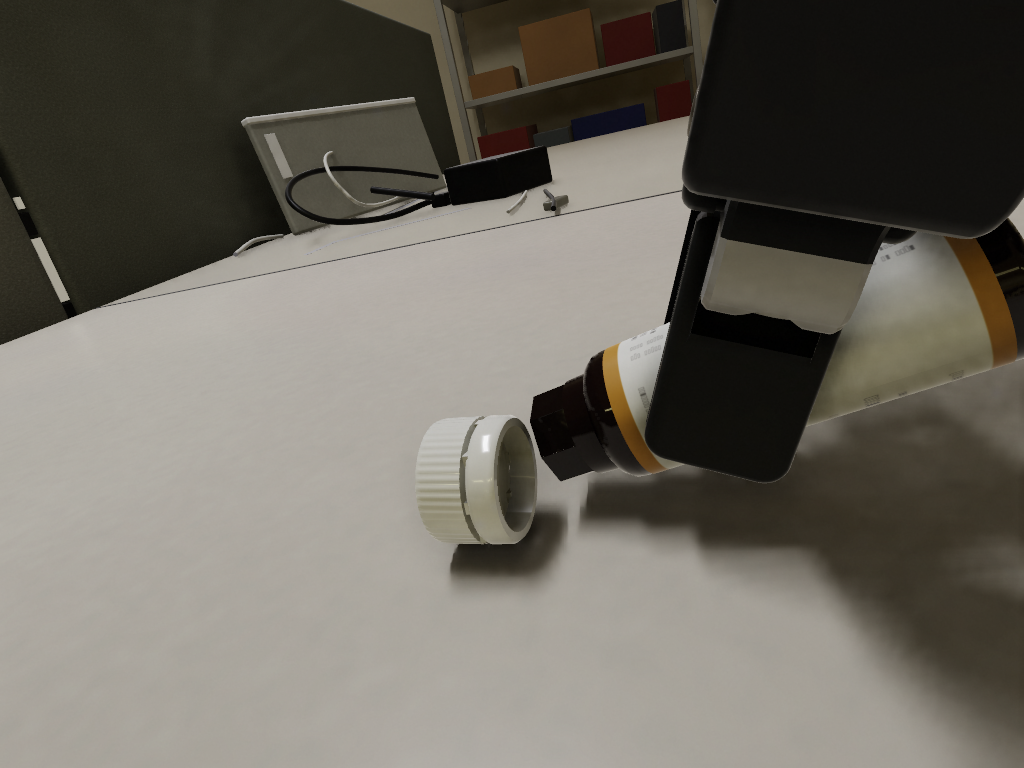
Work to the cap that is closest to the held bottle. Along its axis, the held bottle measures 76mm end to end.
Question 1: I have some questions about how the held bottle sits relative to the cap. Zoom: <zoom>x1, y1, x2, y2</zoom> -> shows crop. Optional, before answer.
<zoom>400, 210, 950, 760</zoom>
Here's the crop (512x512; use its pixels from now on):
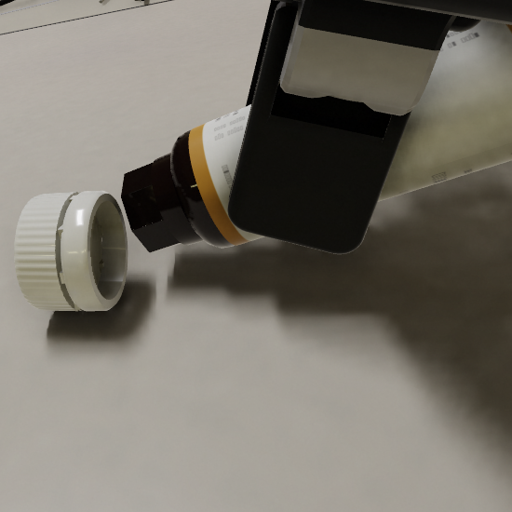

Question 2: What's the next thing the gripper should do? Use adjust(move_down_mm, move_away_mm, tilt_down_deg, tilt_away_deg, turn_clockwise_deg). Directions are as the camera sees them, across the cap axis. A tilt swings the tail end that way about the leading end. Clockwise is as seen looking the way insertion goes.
adjust(7.1, -11.0, 15, 7, 0)
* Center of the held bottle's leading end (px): (143, 212)
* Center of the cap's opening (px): (109, 249)
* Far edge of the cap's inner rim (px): (125, 247)
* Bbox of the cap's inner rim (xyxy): [90, 201, 125, 299]
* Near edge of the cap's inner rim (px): (90, 252)
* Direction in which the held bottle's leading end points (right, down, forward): [-0.84, 0.35, 0.42]
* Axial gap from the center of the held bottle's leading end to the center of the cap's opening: 3.6 mm
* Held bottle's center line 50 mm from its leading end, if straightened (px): (414, 198)
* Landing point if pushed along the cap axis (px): (126, 213)
